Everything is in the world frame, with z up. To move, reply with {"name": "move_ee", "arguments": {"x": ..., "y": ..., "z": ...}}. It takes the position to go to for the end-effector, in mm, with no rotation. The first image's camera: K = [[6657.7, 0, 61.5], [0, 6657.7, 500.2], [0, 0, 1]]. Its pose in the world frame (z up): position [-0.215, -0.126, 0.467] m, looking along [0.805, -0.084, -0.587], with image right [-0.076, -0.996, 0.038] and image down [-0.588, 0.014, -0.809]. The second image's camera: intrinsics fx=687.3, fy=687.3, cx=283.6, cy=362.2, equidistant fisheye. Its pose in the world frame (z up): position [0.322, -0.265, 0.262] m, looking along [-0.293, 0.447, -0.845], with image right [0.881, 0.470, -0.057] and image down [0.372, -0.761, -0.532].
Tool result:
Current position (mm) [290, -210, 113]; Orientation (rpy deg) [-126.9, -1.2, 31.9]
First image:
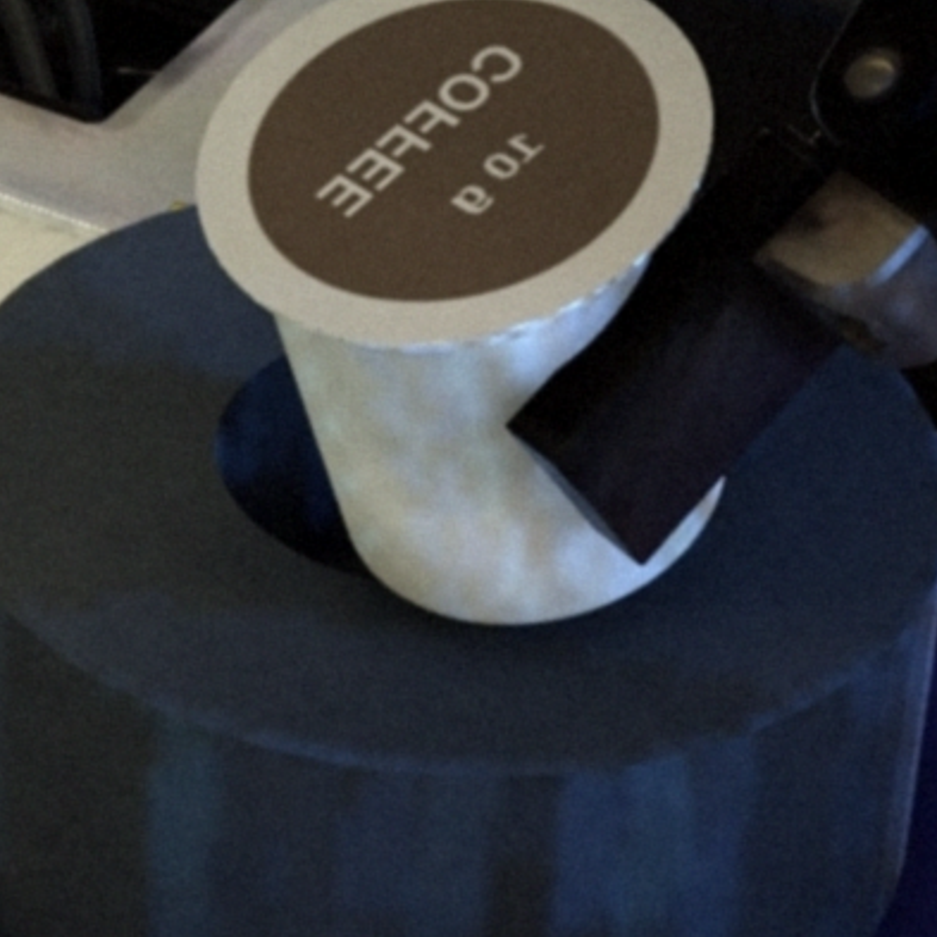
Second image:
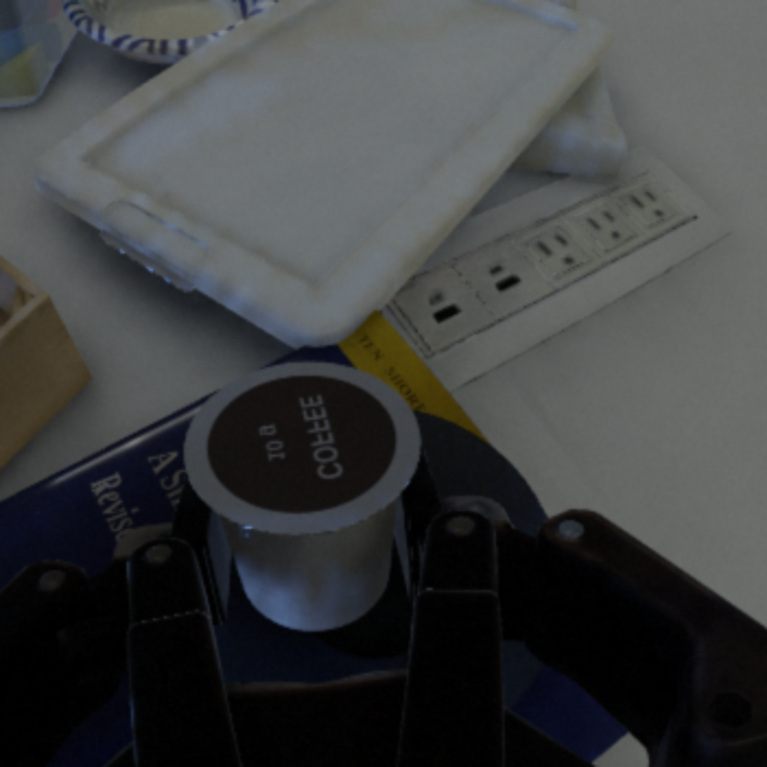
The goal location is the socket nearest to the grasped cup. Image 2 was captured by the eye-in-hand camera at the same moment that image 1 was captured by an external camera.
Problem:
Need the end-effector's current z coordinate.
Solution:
113

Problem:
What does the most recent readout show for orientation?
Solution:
[-126.9, -1.2, 31.9]

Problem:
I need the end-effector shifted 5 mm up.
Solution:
{"name": "move_ee", "arguments": {"x": 290, "y": -210, "z": 118}}
